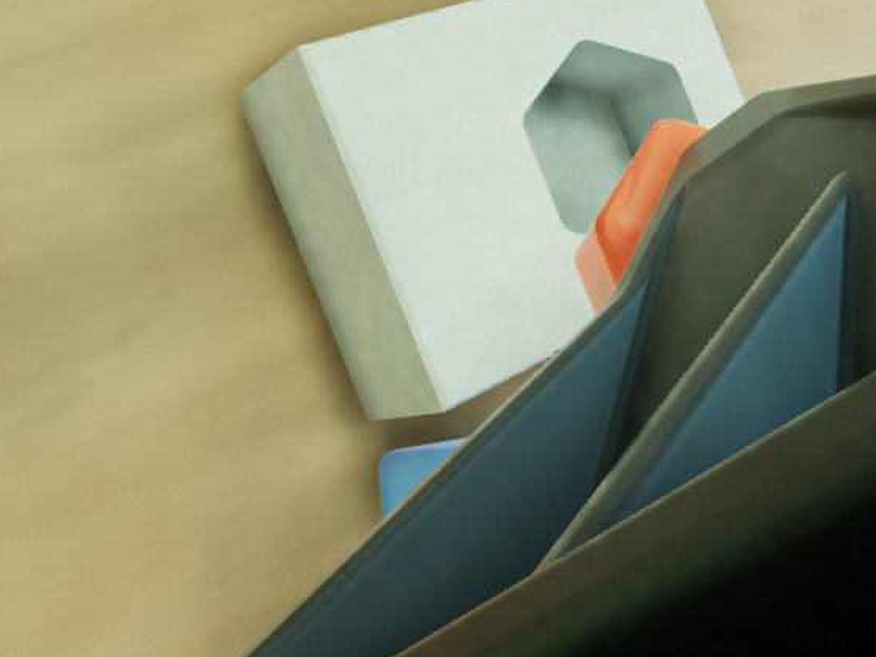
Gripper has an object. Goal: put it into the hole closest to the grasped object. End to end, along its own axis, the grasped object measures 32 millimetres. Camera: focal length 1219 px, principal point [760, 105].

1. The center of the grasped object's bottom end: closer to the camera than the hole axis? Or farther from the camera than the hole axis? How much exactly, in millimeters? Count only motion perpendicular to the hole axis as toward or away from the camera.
22.1 mm closer
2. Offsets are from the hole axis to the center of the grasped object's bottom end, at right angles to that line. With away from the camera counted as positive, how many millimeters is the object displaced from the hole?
-22.1 mm
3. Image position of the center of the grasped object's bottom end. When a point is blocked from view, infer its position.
[628, 268]
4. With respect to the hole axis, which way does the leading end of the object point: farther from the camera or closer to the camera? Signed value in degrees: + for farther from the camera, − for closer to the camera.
-4.1
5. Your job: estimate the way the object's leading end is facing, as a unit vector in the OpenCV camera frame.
[-0.67, 0.24, 0.70]
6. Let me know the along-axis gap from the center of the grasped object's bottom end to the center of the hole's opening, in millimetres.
24.9
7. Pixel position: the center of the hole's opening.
[622, 143]
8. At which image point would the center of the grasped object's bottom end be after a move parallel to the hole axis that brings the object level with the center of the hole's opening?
[524, 295]
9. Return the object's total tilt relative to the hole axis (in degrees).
4.2
